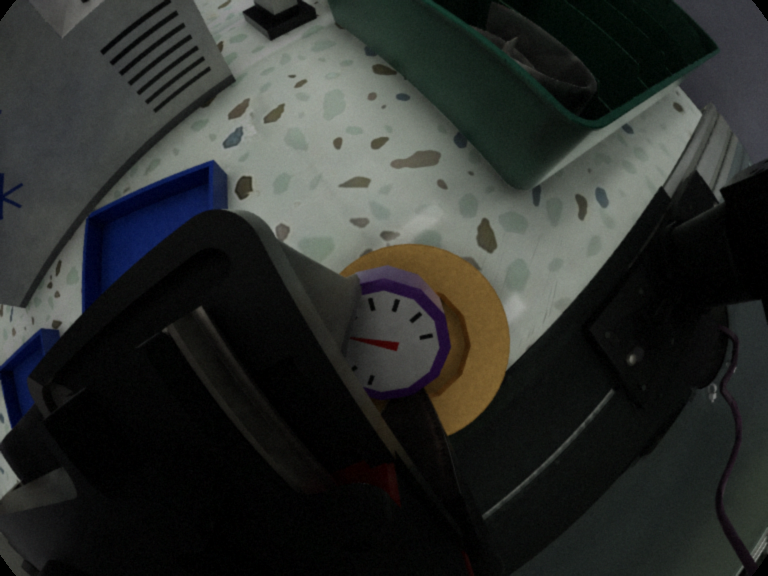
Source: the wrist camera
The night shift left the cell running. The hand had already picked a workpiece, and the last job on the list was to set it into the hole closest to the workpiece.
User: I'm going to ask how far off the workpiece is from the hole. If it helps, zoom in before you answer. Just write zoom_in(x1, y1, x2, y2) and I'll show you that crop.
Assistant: zoom_in(250, 180, 510, 440)
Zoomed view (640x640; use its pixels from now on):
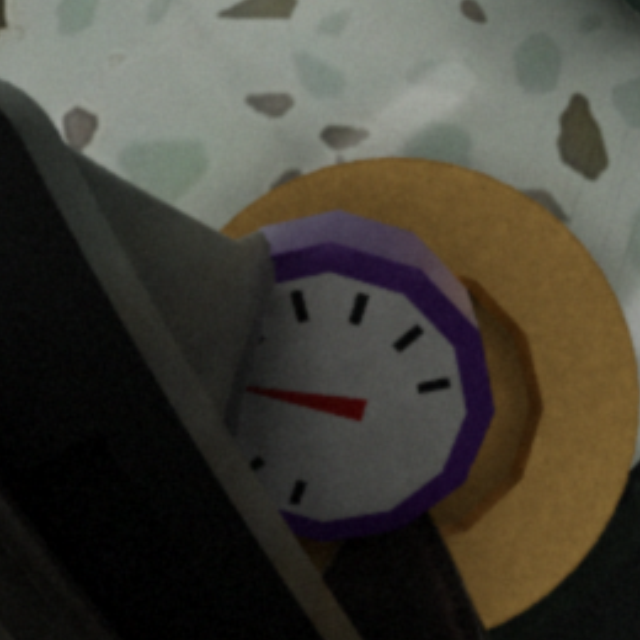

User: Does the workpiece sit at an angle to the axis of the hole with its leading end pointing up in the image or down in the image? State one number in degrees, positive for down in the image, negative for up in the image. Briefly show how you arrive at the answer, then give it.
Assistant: Leading end at (334, 352)
20 mm back along its center line: (326, 406)
If it were straight, that would be at (334, 344)
The difference has a component of 61.6 px down in the image
At about 7.17 px/mm, that's 61.6 / 7.17 = 8.6 mm
Its rear end leans asin(8.6 / 20) = 25° that way, so its leading end points up in the image
Answer: -25

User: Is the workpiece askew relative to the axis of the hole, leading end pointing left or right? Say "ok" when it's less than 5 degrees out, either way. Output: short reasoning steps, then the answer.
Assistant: Leading end at (334, 352)
20 mm back along its center line: (326, 406)
If it were straight, that would be at (334, 344)
The difference has a component of 8.1 px left
At about 7.19 px/mm, that's 8.1 / 7.19 = 1.1 mm
Its rear end leans asin(1.1 / 20) = 3° that way, so its leading end points right
Answer: ok

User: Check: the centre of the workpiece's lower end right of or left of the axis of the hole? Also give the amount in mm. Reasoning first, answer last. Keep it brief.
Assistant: Leading end at (334, 352), hole at (400, 404)
Gap along the axis ≈ 13.0 mm
Pushed straight in, it lands at (334, 355)
Its miss has a component of 65.9 px left
Scale that way ≈ 5.57 px/mm
Offset = 65.9 / 5.57 = 11.8 mm
Answer: Left, 11.8 mm

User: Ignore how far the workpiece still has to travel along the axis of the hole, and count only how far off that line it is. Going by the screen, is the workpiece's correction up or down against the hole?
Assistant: The correction is down on the screen.

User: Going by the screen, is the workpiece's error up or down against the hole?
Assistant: The error is up on the screen.
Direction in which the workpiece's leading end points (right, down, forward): [0.06, -0.28, 0.96]
